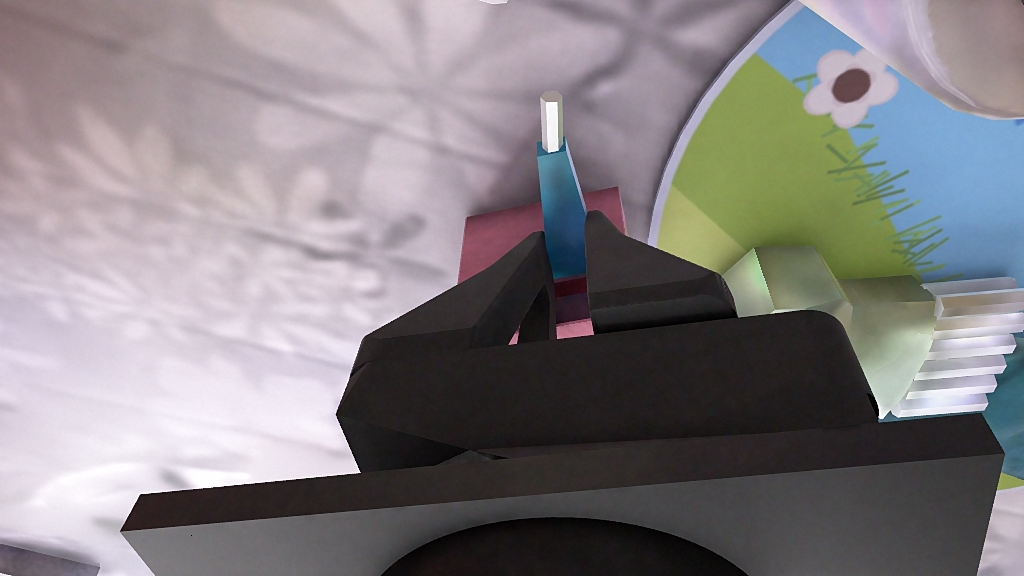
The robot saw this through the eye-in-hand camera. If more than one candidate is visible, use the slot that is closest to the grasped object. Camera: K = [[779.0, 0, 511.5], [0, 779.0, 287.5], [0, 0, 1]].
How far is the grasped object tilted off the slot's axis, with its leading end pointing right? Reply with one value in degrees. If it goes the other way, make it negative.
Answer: -3
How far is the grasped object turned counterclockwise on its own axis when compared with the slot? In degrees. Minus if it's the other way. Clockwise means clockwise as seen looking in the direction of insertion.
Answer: -1
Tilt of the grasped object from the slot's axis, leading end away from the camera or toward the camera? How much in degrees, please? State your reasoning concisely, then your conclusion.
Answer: If it were straight, the grasped object would be seen about 52° from end-on
It's seen about 42° from end-on
Its back end leans 52 - 42 = 10° toward the camera, so its leading end points away from the camera
Final answer: Away, 10°
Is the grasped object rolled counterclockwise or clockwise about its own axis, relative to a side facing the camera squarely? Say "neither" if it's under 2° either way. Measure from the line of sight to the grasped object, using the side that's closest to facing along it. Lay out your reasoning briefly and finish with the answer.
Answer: Across its leading end, its midline runs from (548, 272) to (601, 266)
Square to the camera, that would run from (548, 274) to (601, 264)
So it's rolled about 5° clockwise
Final answer: Clockwise
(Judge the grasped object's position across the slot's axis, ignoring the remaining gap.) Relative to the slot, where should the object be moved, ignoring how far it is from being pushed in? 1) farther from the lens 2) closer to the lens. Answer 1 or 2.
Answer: 2
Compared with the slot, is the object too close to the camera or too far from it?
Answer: Too far
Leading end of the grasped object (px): (575, 269)
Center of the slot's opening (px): (578, 285)
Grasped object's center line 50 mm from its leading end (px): (546, 106)
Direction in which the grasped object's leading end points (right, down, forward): [0.18, 0.65, 0.74]
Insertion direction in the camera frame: [0.25, 0.74, 0.62]
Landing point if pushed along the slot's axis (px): (577, 276)
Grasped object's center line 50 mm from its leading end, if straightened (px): (526, 90)
